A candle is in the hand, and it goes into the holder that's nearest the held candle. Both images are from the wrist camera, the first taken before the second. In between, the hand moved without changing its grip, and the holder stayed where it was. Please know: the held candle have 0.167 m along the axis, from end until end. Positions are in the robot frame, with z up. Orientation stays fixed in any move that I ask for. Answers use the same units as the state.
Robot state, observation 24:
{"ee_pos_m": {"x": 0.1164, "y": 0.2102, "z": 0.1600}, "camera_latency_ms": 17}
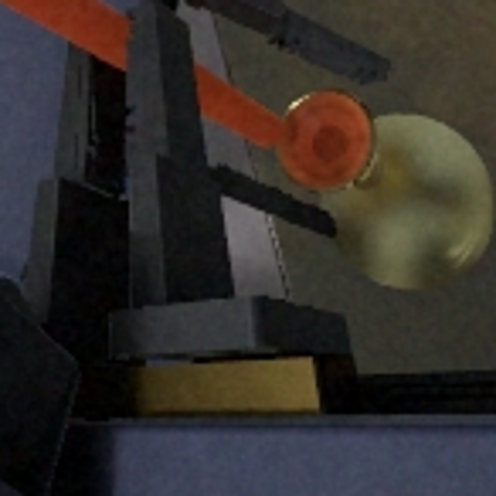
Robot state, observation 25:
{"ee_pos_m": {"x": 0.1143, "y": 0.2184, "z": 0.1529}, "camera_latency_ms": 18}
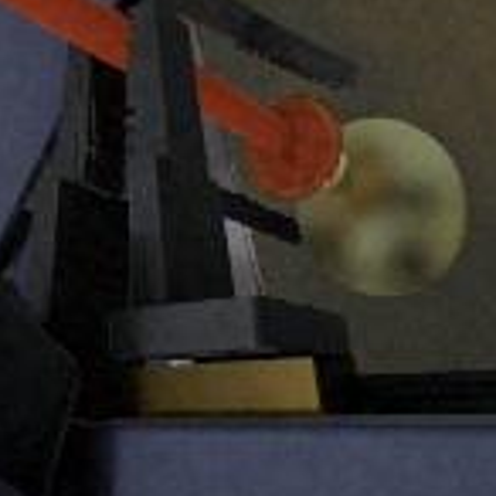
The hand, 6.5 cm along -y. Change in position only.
{"x": 0.0000, "y": -0.0650, "z": 0.0000}
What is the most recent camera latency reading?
18 ms
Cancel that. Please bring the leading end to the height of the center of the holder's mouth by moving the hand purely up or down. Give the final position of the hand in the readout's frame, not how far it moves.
{"x": 0.1143, "y": 0.2184, "z": 0.1508}
